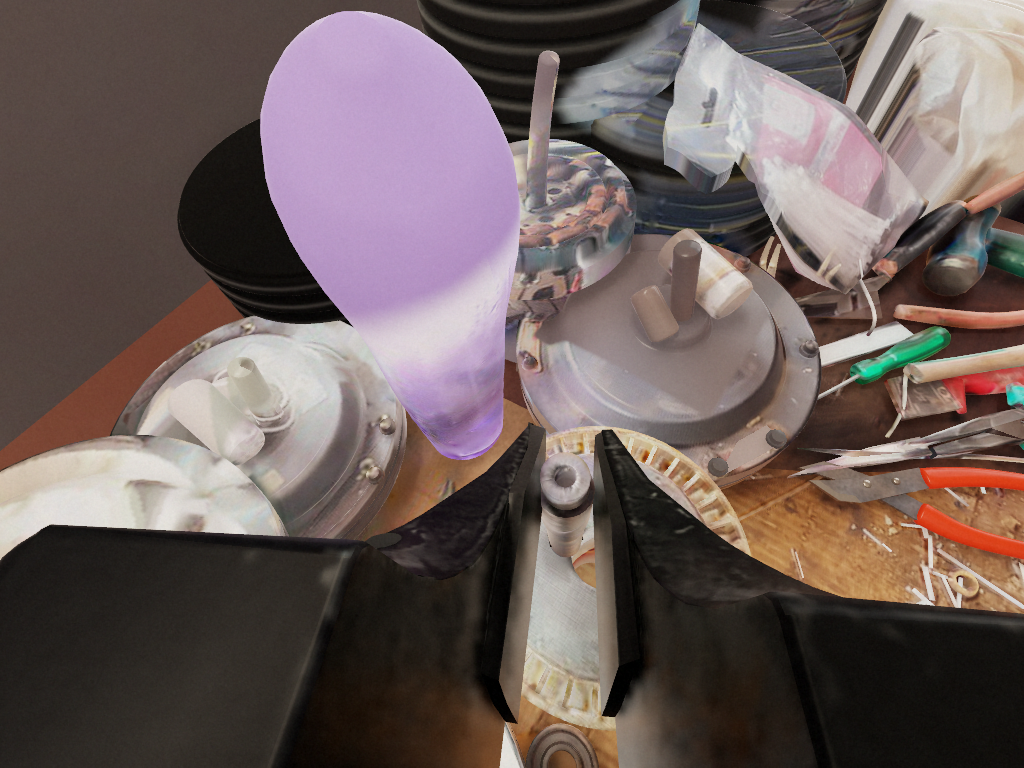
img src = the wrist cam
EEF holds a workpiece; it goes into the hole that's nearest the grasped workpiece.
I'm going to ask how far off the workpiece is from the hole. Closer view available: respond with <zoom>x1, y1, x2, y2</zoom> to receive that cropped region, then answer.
<zoom>450, 430, 670, 650</zoom>
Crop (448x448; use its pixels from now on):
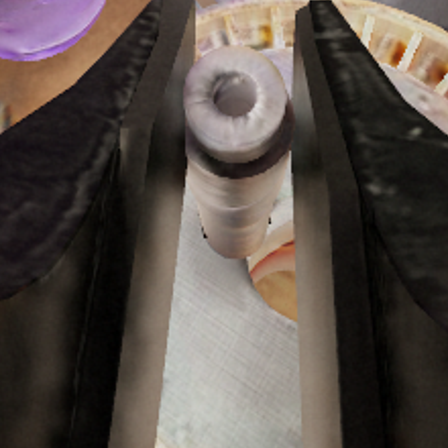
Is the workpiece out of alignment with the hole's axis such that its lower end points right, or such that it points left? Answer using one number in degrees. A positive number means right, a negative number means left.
1
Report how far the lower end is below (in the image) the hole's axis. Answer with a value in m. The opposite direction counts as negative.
-0.0065
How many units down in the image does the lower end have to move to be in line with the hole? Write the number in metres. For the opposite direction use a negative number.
0.0065
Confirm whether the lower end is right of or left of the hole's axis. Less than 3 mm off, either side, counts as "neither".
left
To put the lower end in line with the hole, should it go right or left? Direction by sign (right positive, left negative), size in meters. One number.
0.0160
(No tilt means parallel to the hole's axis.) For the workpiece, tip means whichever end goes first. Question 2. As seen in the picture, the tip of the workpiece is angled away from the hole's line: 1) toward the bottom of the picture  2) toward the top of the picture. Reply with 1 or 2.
2
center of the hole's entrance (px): [310, 257]
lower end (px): [234, 226]
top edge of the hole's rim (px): [305, 193]
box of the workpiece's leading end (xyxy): [202, 193, 266, 259]
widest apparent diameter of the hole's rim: 135 px
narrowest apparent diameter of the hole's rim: 125 px
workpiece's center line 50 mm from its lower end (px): [234, 188]
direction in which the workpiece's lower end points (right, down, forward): [0.10, 0.41, 0.91]
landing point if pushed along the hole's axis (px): [234, 228]
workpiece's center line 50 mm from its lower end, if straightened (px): [236, 160]
